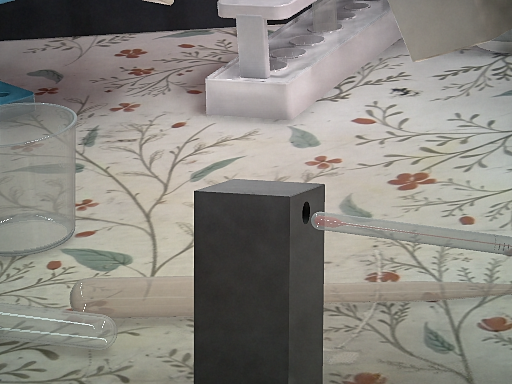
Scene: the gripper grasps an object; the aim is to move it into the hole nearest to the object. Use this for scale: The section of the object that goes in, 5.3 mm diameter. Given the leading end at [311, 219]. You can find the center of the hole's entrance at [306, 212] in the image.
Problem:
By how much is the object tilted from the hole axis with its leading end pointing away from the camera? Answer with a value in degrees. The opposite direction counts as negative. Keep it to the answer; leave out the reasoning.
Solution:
-2
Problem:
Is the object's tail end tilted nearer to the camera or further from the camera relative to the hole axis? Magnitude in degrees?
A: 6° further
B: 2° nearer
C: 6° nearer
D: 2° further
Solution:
D
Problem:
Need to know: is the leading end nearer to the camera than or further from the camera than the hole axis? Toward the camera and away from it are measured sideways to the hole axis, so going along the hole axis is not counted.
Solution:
nearer
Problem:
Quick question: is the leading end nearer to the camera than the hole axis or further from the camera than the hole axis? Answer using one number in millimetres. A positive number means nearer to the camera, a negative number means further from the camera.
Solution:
4.7
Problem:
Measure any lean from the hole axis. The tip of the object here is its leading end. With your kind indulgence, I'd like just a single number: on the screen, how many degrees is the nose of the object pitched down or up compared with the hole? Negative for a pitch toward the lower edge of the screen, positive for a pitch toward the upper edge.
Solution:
+4°
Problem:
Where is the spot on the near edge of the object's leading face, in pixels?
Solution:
[309, 219]
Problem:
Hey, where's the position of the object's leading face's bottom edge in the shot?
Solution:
[310, 227]
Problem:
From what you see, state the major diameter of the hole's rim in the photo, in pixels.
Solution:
23 px
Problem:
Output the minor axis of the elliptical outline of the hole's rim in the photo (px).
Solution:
8 px
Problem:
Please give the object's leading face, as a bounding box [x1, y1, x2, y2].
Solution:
[308, 211, 314, 227]
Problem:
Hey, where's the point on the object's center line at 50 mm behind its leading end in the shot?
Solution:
[479, 242]
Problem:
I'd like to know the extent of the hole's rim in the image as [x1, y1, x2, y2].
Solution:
[302, 201, 310, 224]
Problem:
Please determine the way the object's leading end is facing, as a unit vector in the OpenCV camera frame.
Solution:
[-0.94, -0.12, 0.32]
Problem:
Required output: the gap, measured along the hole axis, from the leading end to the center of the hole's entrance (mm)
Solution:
3.4 mm
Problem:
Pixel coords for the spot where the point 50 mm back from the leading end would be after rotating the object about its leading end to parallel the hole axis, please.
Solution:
[479, 230]
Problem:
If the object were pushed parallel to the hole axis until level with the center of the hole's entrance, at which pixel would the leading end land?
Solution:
[300, 218]
